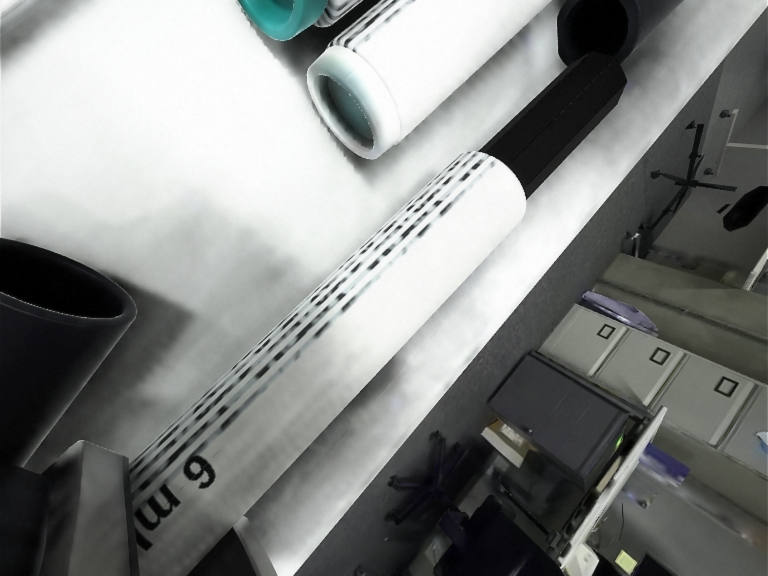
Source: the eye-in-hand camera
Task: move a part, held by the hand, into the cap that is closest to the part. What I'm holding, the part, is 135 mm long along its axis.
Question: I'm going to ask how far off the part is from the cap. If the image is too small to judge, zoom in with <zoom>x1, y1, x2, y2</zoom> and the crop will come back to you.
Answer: <zoom>408, 0, 768, 360</zoom>
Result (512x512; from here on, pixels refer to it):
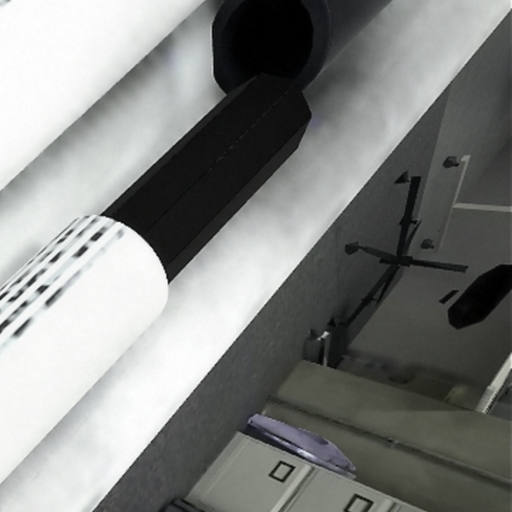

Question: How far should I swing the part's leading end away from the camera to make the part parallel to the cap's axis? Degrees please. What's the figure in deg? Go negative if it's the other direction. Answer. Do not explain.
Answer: -1.4

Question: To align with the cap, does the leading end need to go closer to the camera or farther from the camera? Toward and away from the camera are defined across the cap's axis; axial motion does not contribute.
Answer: farther

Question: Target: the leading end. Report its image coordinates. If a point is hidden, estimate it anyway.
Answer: (263,120)

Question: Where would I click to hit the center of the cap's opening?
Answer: (264,45)

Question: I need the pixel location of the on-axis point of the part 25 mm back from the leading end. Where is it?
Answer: (169,213)

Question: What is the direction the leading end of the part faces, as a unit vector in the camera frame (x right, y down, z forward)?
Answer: [0.69, -0.68, 0.23]

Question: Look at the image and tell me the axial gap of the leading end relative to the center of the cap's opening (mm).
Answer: 13.7

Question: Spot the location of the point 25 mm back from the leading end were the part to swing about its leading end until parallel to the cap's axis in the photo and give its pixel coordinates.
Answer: (165,214)

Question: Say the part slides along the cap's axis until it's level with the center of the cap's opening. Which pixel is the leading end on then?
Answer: (311,74)
